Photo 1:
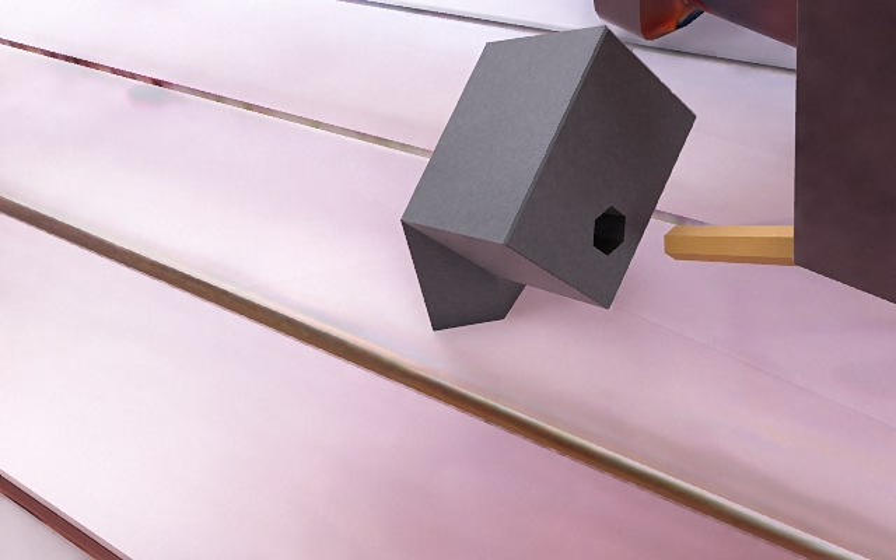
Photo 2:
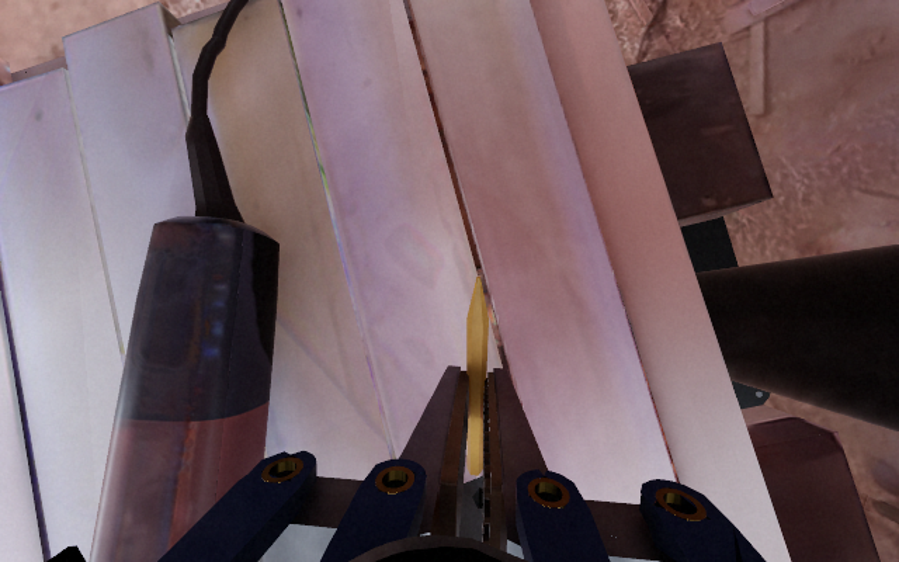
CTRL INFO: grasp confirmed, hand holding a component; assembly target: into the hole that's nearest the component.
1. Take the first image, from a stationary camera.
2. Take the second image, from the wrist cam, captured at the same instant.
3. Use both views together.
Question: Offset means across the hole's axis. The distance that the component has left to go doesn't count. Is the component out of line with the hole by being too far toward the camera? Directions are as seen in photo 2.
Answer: No
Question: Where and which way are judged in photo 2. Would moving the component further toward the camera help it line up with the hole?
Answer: Yes
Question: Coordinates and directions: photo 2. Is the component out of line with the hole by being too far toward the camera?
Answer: No
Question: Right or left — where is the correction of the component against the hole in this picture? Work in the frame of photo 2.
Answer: Right
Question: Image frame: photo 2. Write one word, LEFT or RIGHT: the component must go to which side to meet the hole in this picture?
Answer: RIGHT
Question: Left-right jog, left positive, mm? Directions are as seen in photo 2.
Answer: -4.3 mm
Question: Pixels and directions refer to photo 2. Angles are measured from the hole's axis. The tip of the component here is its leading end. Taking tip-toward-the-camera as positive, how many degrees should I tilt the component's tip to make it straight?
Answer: 8.6 degrees
